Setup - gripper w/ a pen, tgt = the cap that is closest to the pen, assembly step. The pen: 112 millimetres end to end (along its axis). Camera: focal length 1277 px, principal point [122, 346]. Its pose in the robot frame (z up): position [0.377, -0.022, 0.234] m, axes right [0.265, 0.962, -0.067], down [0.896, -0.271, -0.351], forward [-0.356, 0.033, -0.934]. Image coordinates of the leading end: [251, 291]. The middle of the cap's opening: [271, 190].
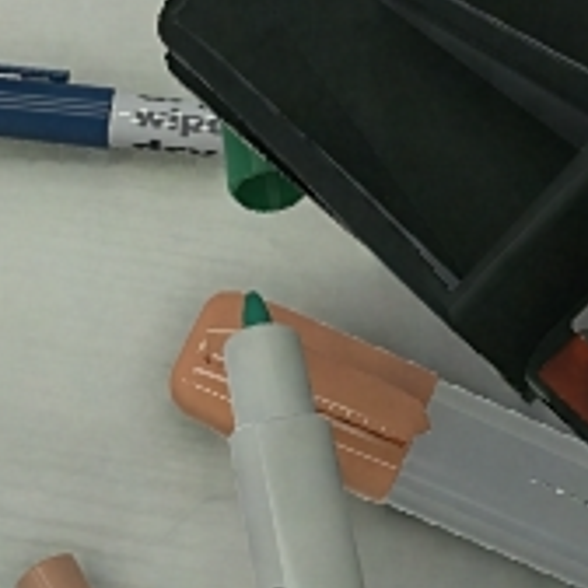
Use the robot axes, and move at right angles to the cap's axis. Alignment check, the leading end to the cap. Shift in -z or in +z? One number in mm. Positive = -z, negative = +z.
9.4
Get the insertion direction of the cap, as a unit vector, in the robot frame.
[-0.98, 0.20, -0.05]
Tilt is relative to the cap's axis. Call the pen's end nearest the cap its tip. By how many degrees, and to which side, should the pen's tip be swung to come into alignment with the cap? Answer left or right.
4 degrees, right
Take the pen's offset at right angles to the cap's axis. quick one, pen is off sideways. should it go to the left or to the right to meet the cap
to the right
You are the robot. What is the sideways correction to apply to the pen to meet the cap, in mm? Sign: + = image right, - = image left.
+4.1 mm
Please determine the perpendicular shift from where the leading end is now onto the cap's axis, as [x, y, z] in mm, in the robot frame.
[1.5, 4.7, -9.4]
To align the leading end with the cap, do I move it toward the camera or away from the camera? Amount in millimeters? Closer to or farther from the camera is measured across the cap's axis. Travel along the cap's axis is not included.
Away, 9.8 mm
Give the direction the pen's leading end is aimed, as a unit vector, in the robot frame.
[-0.99, 0.13, -0.02]
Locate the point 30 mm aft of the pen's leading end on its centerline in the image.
[297, 529]
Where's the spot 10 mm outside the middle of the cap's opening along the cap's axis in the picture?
[279, 256]
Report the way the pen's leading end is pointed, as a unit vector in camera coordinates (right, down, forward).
[-0.14, -0.92, 0.37]
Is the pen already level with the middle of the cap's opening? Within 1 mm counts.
No
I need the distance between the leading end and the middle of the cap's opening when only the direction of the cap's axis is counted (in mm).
19.4 mm
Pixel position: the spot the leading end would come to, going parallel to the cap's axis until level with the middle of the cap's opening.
[236, 156]
